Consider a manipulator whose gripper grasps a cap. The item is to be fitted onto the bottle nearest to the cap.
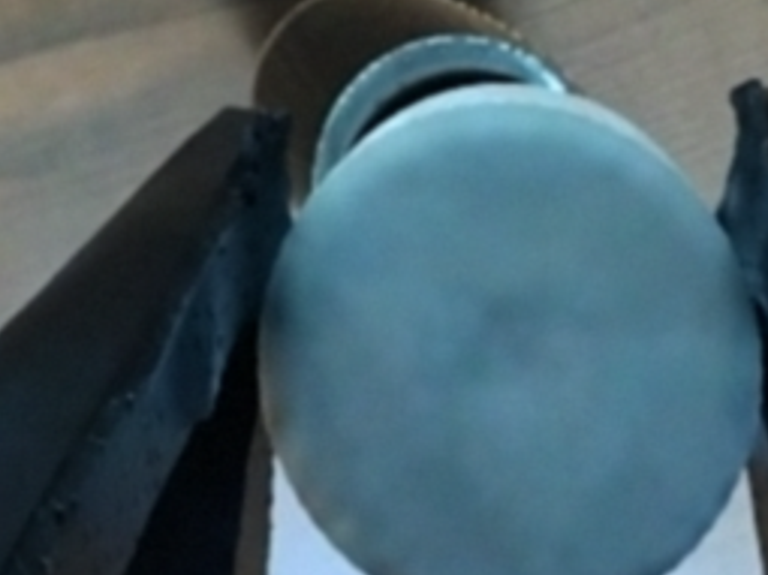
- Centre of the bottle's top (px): x=471, y=205
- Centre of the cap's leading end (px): x=509, y=305
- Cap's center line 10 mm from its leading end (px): x=507, y=341
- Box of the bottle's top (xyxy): [335, 67, 606, 347]
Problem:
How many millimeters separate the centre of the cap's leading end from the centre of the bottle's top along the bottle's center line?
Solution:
Unclear from nearly end-on: about 19 to 33 mm. A look from the side would help.
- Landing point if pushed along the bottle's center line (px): x=470, y=230
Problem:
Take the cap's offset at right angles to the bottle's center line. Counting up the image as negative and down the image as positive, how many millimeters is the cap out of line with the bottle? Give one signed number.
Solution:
+2 mm
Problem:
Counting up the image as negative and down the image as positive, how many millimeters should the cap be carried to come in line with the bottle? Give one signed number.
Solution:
-2 mm
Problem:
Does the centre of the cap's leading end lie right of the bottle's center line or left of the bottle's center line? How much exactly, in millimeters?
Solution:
0 mm
